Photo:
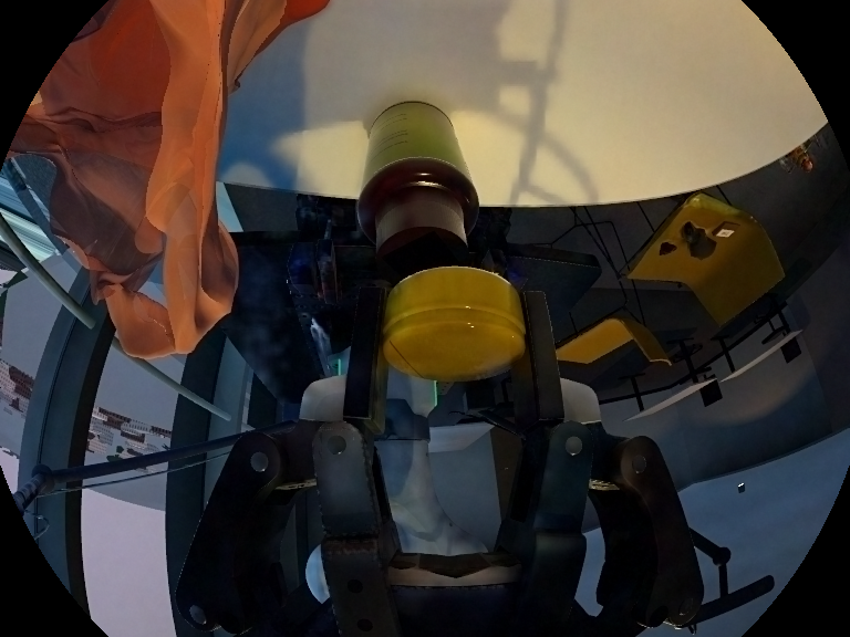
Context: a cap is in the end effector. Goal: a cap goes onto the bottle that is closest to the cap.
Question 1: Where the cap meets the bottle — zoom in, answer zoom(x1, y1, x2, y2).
zoom(340, 200, 560, 420)
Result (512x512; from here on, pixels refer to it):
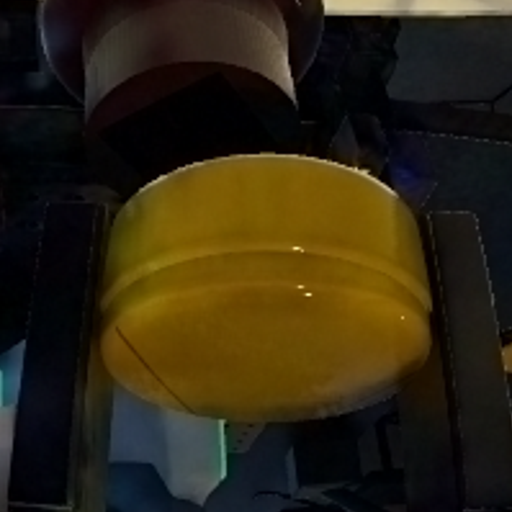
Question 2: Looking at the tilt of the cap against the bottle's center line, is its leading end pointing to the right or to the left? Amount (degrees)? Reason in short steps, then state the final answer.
Leading end at [264, 255]
10 mm back along its center line: [265, 324]
If it were straight, that would be at [274, 323]
The difference has a component of 9.1 px to the left
At about 8.2 px/mm, that's 9.1 / 8.2 = 1.1 mm
Its tail end leans asin(1.1 / 10) = 6° that way, so its leading end points to the right
=> 6° right
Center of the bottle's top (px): [193, 143]
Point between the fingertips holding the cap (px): [262, 243]
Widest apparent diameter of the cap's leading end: 310 px
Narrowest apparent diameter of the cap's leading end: 171 px
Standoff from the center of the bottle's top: 22.4 mm
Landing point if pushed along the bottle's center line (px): [246, 129]
